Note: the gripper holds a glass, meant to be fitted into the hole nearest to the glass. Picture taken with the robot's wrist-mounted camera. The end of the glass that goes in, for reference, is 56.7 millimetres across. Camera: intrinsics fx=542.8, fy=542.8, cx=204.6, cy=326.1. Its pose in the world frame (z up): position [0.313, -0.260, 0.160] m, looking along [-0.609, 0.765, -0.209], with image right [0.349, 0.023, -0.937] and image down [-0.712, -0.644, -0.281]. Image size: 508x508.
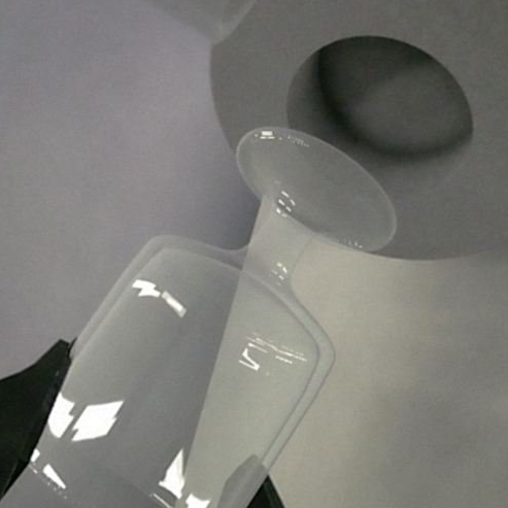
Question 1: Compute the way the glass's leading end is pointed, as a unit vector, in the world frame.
[0.70, 0.64, -0.31]

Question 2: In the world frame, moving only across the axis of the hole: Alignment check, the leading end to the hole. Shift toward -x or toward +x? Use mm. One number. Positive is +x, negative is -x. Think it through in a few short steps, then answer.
Move to the right ≈ 5.2 mm, along [-0.04, -0.36, -0.93]
Move further from the camera ≈ -7.4 mm, along [-0.88, 0.46, -0.14]
x: 5.2 × -0.04 + -7.4 × -0.88 = 6.3 mm
So: 6.3

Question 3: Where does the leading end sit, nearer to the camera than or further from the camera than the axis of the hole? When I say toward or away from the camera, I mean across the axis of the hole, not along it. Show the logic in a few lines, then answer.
Leading end at (316, 188), hole at (372, 128)
Gap along the axis ≈ 26.2 mm
Pushed straight in, it lands at (348, 136)
Its miss has a component of 18.3 px further from the camera
Scale that way ≈ 2.47 px/mm
Offset = 18.3 / 2.47 = 7.4 mm
So: Further

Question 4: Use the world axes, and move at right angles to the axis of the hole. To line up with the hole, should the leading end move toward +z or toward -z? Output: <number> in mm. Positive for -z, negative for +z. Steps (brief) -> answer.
Move to the right ≈ 5.2 mm, along [-0.04, -0.36, -0.93]
Move further from the camera ≈ -7.4 mm, along [-0.88, 0.46, -0.14]
z: 5.2 × -0.93 + -7.4 × -0.14 = -3.8 mm
So: 3.8

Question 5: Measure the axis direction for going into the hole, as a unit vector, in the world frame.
[0.47, 0.81, -0.33]

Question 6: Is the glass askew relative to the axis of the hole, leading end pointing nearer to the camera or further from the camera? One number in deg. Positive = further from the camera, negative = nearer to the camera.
-17

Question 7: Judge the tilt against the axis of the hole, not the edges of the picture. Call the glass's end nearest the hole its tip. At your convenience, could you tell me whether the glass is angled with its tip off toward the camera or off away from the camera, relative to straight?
Toward

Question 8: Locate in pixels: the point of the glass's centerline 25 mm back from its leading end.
(274, 251)

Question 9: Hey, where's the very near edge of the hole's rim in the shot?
(421, 49)

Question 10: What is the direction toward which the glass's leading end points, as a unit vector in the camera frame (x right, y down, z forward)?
[0.55, -0.82, 0.12]

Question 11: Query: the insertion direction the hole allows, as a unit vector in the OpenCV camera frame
[0.50, -0.77, 0.40]

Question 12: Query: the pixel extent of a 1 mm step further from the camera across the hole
2.6
